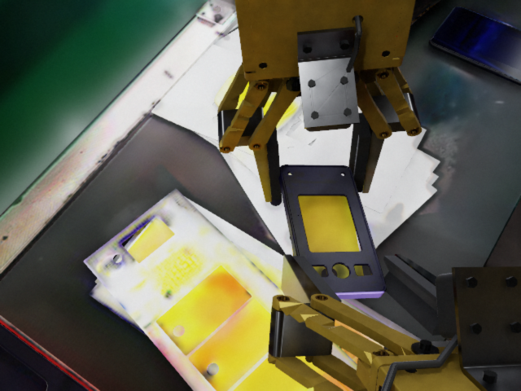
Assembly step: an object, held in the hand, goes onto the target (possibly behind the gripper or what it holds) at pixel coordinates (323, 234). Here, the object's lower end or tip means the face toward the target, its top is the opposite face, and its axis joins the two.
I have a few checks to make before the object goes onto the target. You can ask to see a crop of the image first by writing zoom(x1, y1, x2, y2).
zoom(210, 101, 500, 391)
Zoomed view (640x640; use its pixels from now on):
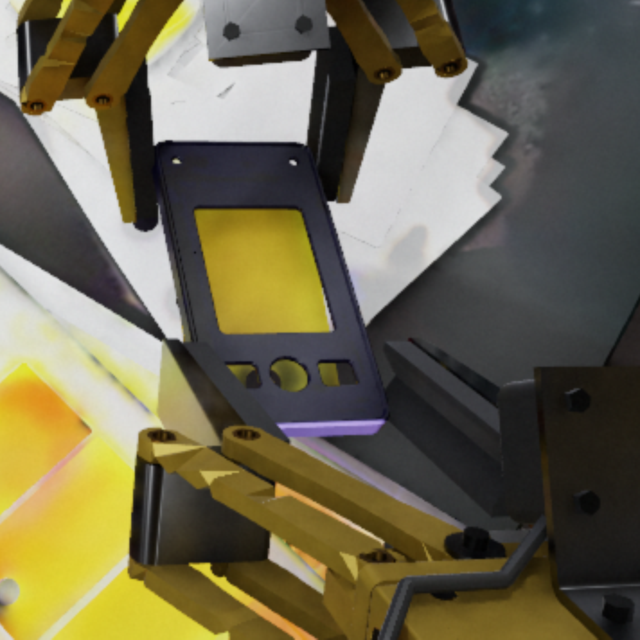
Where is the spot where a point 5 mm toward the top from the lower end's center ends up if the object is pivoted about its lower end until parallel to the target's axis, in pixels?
(259, 276)
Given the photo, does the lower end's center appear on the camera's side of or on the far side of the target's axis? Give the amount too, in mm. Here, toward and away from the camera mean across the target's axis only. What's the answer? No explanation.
camera's side, 7 mm
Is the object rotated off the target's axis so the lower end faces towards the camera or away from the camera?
towards
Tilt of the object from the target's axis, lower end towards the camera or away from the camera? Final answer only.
towards
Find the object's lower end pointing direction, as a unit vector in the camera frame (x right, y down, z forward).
[-0.17, 0.64, 0.75]
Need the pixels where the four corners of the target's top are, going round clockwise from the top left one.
(165, 193), (303, 179), (344, 407), (191, 422)
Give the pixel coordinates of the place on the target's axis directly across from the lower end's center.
(251, 262)
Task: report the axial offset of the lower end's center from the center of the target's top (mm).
21 mm
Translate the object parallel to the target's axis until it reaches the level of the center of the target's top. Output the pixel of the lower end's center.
(257, 315)
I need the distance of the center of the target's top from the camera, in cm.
41.4 cm
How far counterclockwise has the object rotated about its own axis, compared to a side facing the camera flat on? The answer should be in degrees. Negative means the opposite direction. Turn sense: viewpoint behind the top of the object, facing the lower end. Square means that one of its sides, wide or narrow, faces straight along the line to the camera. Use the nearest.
30
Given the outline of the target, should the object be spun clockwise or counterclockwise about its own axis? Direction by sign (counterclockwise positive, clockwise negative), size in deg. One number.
-3
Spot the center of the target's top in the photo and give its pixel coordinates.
(250, 294)
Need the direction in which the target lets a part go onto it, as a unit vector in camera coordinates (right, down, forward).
[0.07, 0.51, 0.86]
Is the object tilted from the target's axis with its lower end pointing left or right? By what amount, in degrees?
left, 13°
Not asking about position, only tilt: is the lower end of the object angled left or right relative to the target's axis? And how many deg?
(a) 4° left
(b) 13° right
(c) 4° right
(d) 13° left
d
